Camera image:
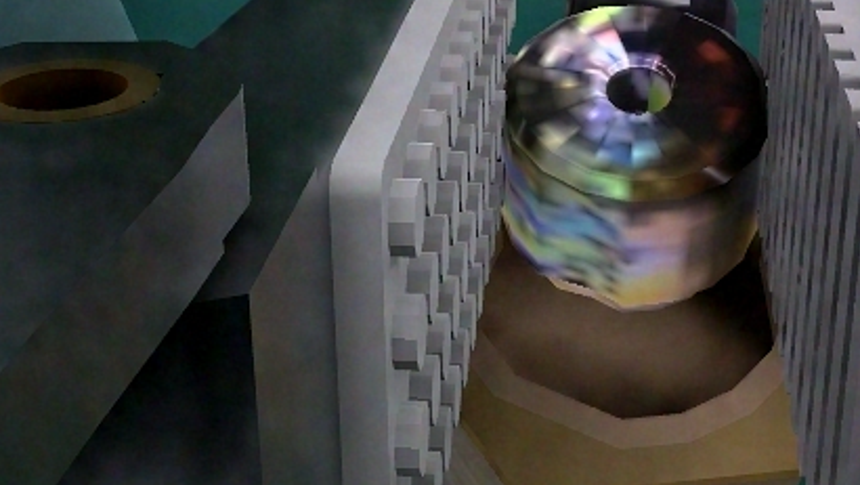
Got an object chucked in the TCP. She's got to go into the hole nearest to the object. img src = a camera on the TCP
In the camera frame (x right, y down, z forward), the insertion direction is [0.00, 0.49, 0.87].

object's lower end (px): (626, 242)
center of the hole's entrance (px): (630, 266)
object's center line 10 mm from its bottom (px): (633, 155)
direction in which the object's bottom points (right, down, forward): [-0.02, 0.65, 0.76]
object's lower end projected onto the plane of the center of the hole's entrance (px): (625, 258)

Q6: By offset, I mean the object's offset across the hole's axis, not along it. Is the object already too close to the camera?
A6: No

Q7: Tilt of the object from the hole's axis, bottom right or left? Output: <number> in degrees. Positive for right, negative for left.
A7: -1

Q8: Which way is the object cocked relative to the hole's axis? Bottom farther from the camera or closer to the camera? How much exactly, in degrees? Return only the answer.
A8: 11° closer
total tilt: 11°
